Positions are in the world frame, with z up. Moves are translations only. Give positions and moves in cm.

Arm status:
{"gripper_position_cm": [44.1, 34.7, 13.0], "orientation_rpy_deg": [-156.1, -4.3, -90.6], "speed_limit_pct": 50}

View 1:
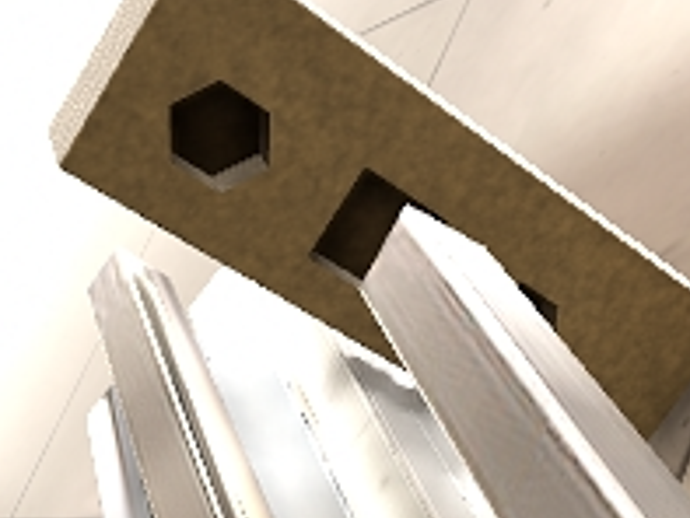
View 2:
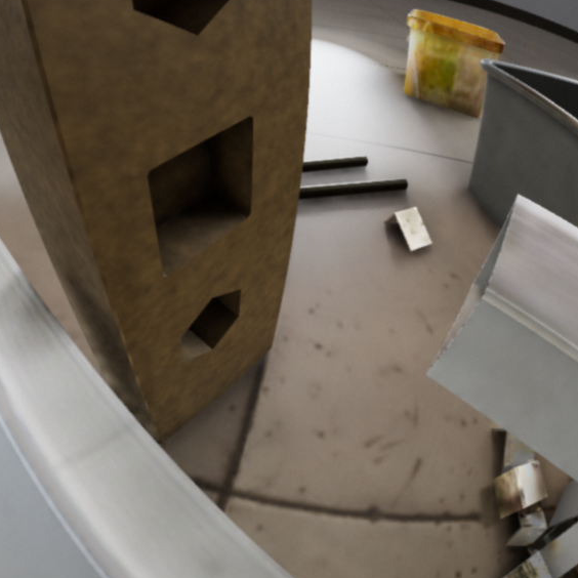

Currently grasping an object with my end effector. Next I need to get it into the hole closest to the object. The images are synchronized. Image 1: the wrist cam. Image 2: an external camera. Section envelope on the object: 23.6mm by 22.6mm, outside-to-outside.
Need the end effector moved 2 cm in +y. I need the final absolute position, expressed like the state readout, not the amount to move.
[44.1, 36.7, 13.0]
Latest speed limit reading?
50%
